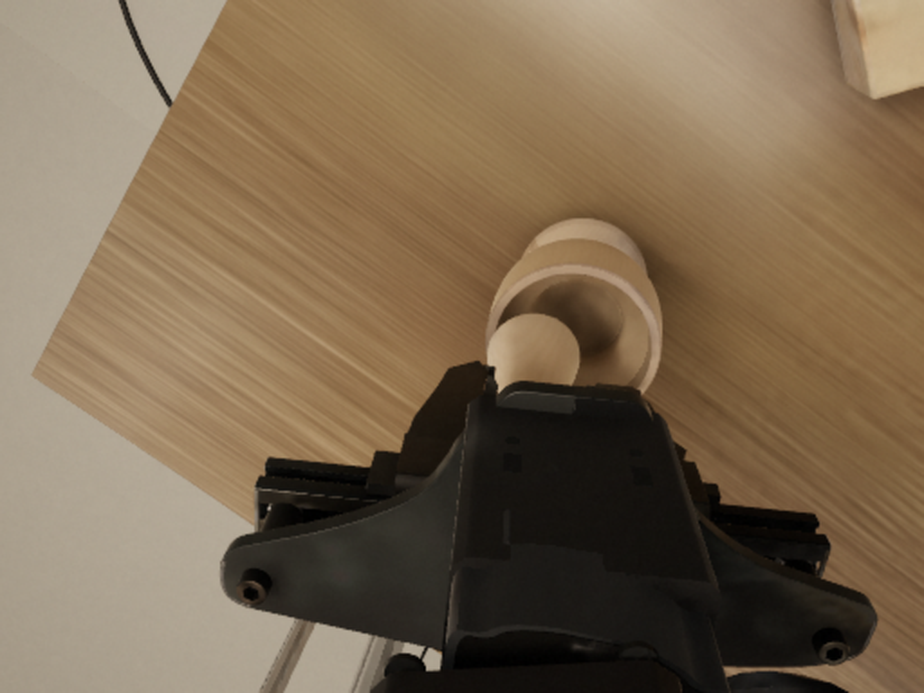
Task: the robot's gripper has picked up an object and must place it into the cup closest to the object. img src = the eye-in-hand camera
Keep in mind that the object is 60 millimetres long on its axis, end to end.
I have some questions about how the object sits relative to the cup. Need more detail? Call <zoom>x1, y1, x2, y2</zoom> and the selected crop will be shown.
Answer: <zoom>330, 160, 700, 530</zoom>
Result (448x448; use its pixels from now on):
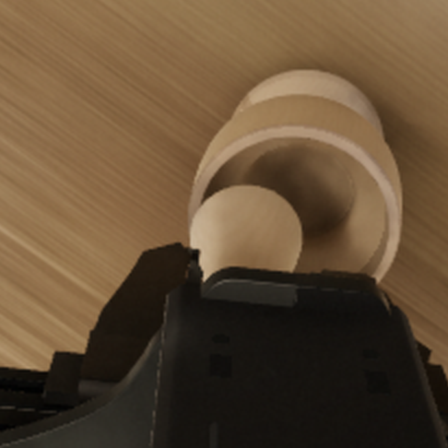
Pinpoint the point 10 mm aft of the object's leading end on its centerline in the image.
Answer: (246, 254)
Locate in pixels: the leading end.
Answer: (245, 237)
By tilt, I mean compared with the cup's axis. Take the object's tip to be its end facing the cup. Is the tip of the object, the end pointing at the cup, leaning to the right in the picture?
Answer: No
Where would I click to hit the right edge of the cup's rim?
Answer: (387, 243)
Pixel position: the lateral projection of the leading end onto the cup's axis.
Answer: (291, 233)
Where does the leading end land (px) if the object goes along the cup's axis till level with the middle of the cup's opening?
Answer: (247, 231)
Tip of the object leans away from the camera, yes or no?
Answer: Yes
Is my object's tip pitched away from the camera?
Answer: Yes.
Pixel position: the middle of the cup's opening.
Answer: (292, 226)
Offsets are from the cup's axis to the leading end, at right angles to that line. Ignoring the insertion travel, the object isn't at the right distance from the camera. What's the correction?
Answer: Bring it closer to the camera.
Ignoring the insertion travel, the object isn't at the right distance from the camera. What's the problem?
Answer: It's too far from the camera.
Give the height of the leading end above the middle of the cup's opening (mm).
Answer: 3.6
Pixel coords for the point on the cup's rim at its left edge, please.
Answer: (199, 209)
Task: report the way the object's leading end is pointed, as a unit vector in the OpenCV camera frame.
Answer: [0.07, -0.35, 0.93]
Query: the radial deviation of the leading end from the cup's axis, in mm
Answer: 10.2
